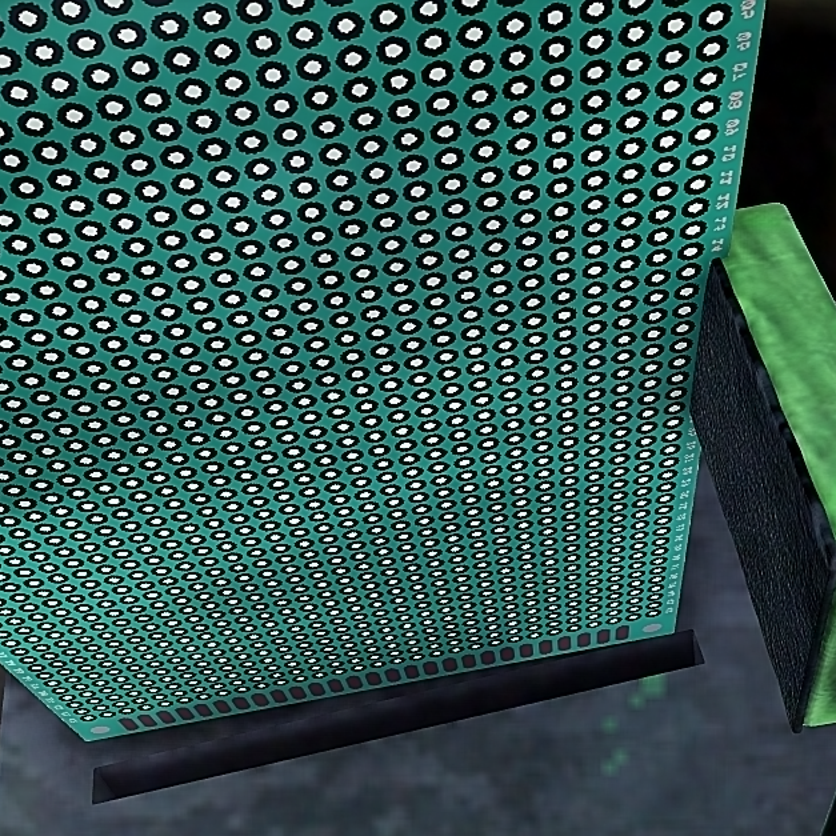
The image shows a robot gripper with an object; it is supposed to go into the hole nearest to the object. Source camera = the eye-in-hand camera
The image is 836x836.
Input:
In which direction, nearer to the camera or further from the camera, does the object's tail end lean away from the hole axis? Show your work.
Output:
If it were straight, the object would be seen about 37° from end-on
It's seen about 22° from end-on
Its tail end leans 37 - 22 = 15° nearer to the camera, so its leading end points further from the camera
=> Nearer
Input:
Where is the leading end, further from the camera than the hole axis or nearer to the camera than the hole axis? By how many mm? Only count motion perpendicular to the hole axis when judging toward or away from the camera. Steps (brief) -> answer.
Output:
Leading end at [376, 682], hole at [391, 717]
Gap along the axis ≈ 4.7 mm
Pushed straight in, it lands at [384, 701]
Its miss has a component of 16.8 px further from the camera
Scale that way ≈ 6.04 px/mm
Offset = 16.8 / 6.04 = 2.8 mm
=> 2.8 mm further
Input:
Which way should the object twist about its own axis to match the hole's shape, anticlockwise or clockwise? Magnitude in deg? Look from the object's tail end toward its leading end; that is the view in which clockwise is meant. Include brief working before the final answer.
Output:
Across its leading end, its midline runs from [86, 736] to [672, 628]
Matched to the hole, that would run from [86, 743] to [670, 620]
So it's rolled about 2° clockwise
=> 2° anticlockwise
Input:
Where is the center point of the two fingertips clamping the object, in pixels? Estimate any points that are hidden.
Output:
[256, 315]
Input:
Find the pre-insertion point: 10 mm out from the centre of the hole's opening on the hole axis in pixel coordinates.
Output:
[374, 675]
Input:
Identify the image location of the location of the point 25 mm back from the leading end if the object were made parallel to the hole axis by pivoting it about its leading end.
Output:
[330, 565]
